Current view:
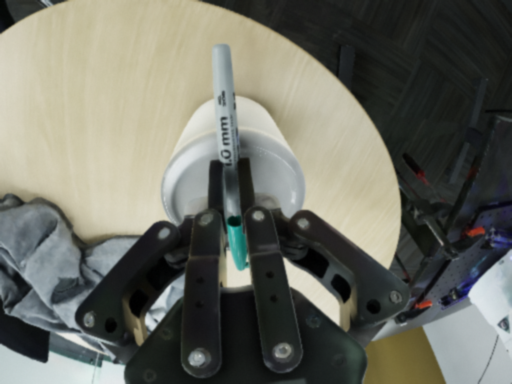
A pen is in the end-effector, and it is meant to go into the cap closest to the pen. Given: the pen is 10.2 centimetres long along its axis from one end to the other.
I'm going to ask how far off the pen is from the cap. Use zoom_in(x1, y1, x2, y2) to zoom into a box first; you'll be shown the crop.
zoom_in(180, 140, 280, 240)
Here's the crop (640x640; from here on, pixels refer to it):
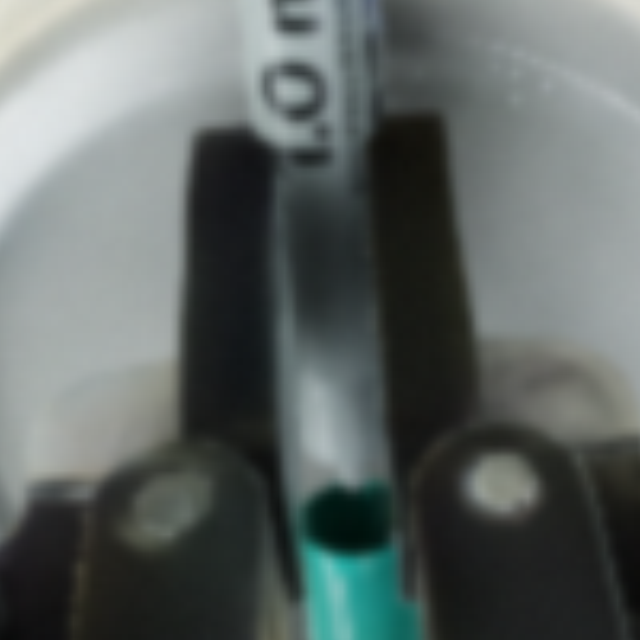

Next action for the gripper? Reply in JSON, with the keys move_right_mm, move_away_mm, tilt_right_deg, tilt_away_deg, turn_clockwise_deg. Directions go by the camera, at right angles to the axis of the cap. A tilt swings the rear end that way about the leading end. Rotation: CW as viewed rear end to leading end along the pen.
{"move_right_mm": -0.3, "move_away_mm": 1.8, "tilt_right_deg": 0, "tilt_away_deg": 0, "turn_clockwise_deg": 0}
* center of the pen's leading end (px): (355, 485)
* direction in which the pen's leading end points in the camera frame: [0.03, 0.81, 0.58]
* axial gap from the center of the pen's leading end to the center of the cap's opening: 6 mm
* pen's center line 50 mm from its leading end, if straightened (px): (308, 26)
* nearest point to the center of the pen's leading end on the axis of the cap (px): (351, 474)
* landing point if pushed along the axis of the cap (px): (359, 528)
